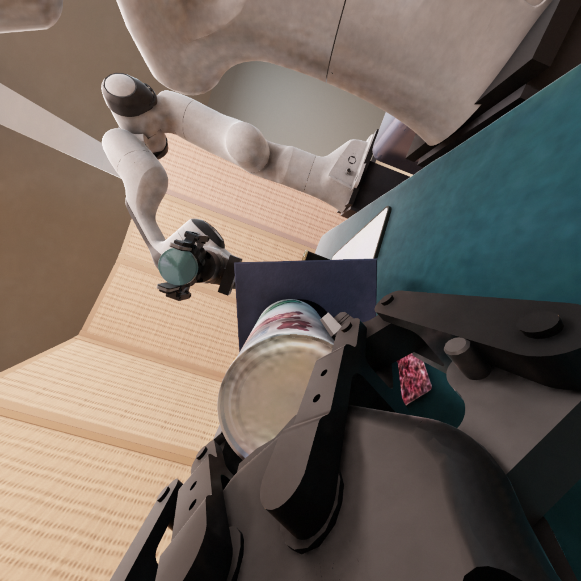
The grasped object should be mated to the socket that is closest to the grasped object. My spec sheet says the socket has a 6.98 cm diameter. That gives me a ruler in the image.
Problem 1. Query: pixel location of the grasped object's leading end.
(289,333)
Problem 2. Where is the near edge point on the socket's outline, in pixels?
(295,299)
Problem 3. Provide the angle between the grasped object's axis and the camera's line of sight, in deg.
15.9°
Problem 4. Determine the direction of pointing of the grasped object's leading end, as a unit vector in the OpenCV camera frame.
[-0.01, -0.09, 1.00]
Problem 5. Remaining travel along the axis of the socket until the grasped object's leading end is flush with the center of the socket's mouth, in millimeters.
Unclear at this size: probably 0 to 15 mm. A closer look would settle it.
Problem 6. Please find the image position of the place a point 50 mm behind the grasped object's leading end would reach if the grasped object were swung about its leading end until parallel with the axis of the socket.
(290,354)
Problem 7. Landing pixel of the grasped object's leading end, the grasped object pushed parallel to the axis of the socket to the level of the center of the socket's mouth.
(289,332)
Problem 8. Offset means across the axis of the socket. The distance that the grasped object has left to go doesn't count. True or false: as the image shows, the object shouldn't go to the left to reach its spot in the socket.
True
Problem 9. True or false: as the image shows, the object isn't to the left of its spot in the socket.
False
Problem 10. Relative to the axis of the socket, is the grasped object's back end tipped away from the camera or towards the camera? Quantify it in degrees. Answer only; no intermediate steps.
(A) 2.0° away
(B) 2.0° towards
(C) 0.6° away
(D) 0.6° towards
B
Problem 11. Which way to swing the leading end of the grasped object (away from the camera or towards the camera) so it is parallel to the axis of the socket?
towards
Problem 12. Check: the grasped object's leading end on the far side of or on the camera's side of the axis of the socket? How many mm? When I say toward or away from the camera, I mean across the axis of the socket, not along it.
camera's side, 3.6 mm
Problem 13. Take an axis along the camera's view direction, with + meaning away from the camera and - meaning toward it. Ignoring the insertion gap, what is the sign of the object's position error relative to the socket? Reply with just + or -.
-
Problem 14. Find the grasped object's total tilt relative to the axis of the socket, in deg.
2.0°
